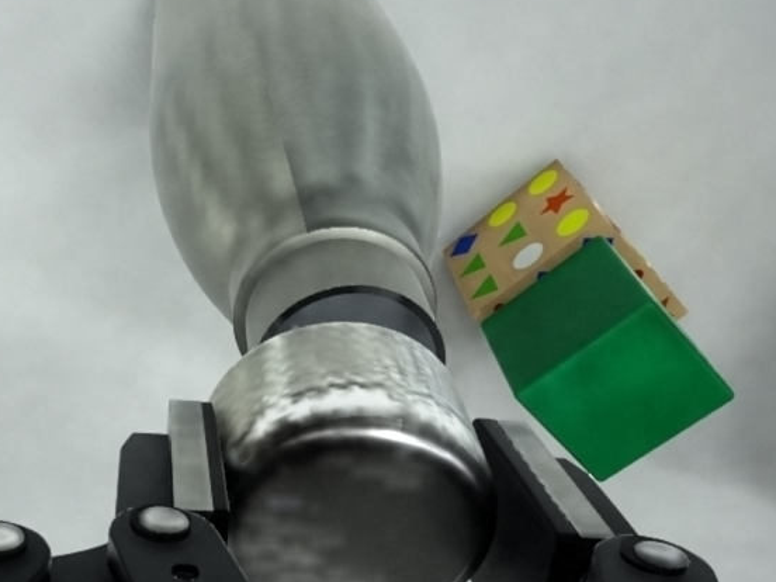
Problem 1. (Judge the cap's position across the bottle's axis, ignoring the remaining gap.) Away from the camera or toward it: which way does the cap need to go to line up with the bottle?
away

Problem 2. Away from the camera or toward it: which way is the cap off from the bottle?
toward

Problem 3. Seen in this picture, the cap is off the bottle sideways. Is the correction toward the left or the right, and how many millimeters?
Toward the right, 5 mm
